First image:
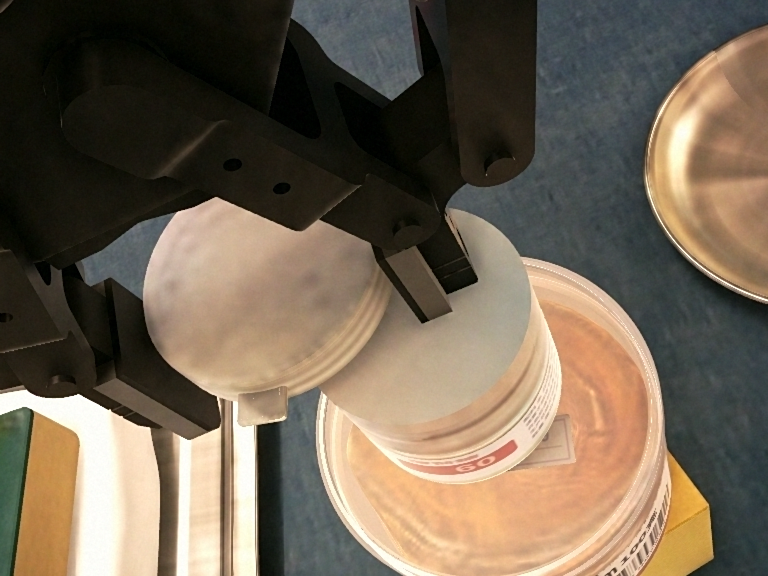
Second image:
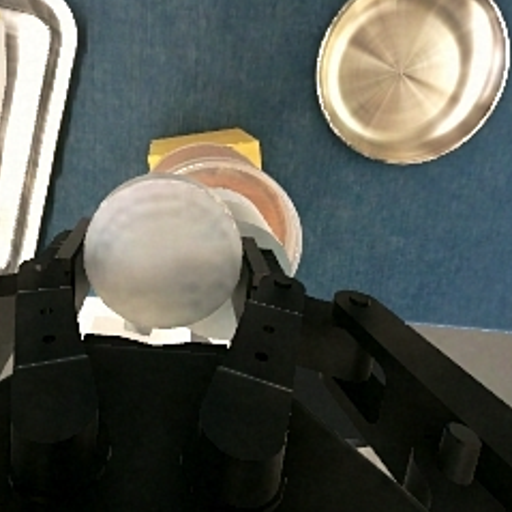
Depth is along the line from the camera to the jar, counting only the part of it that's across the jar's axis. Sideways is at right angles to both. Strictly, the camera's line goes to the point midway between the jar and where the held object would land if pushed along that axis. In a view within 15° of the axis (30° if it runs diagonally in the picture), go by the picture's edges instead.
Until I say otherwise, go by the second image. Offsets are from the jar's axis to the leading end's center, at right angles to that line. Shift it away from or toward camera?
Away
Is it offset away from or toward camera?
Toward
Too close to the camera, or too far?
Too close.
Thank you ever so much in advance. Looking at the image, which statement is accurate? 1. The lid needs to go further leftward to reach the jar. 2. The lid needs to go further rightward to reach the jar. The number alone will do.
2
